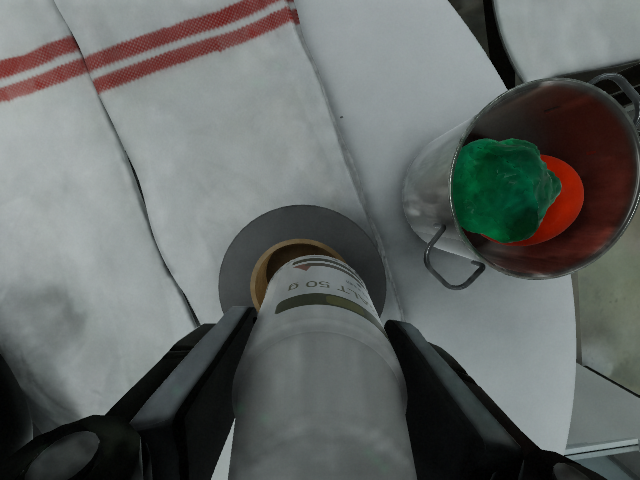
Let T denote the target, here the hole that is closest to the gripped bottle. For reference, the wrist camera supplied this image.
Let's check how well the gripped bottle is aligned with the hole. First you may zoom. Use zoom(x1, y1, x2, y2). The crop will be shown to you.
zoom(170, 110, 540, 480)
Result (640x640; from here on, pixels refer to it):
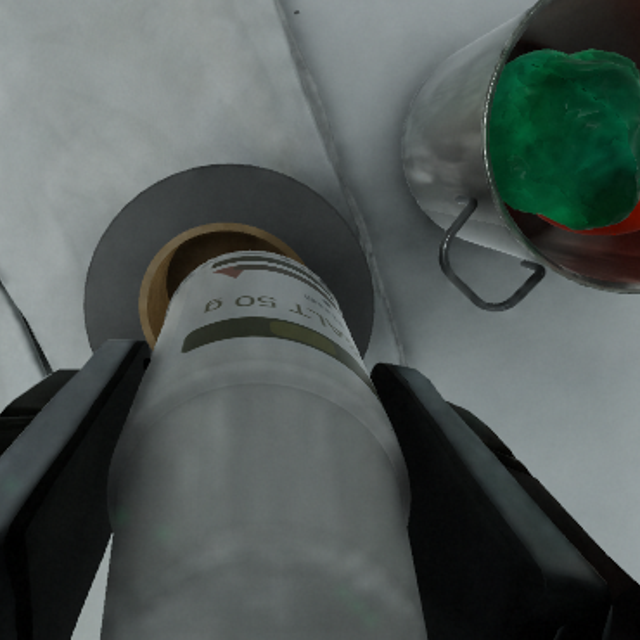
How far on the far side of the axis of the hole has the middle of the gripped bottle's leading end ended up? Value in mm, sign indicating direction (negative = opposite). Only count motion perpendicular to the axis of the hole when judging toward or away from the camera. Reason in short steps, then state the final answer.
Leading end at (255, 335), hole at (230, 310)
Gap along the axis ≈ 21.1 mm
Pushed straight in, it lands at (255, 309)
Its miss has a component of 3.1 px nearer to the camera
Scale that way ≈ 3.19 px/mm
Offset = 3.1 / 3.19 = 1.0 mm
Answer: -1.0
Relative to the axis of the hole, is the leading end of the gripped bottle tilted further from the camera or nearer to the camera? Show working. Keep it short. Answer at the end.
If it were straight, the gripped bottle would be seen about 22° from end-on
It's seen about 25° from end-on
Its tail end leans 25 - 22 = 3° further from the camera, so its leading end points nearer to the camera
Answer: nearer
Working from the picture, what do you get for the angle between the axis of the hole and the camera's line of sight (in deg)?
18
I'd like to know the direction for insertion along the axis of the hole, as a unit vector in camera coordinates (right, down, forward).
[-0.02, -0.11, 0.99]
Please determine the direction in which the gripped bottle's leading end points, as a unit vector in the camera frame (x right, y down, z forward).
[-0.02, -0.16, 0.99]
